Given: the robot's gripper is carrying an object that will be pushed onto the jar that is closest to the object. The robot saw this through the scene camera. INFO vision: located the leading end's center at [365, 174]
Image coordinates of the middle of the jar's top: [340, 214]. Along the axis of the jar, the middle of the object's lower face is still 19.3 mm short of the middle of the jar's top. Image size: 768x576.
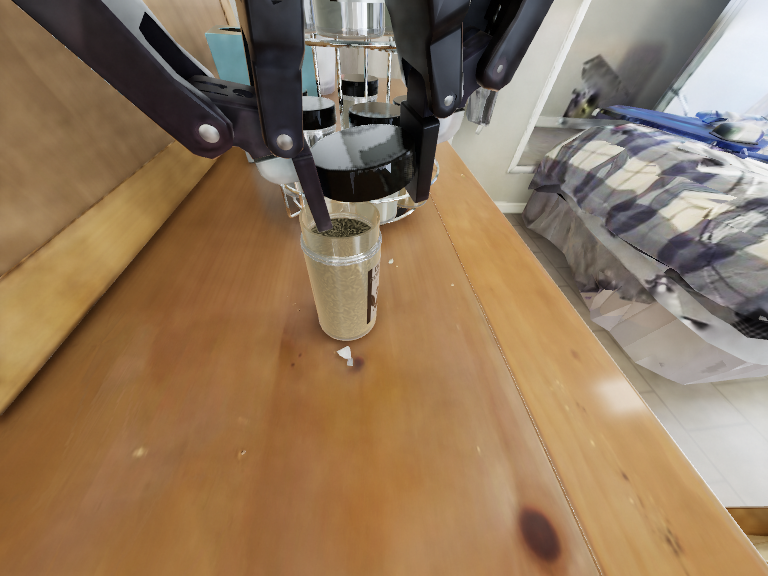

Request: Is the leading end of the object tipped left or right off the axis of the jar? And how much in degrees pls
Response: 10.5° right
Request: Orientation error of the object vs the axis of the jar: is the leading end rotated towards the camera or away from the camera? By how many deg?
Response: 1.5° away
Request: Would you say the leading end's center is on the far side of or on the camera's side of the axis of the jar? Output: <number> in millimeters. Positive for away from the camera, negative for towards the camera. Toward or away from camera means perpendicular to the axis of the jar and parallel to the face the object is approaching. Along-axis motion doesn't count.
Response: 2
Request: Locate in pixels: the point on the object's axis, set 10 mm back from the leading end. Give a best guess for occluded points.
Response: [361, 151]
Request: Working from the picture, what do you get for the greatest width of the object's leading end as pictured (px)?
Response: 101
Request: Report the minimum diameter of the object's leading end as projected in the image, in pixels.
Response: 48
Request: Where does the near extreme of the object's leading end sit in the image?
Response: [368, 201]
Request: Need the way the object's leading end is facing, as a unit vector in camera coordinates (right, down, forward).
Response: [0.12, 0.63, 0.77]
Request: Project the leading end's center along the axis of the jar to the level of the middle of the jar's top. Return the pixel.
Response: [365, 212]
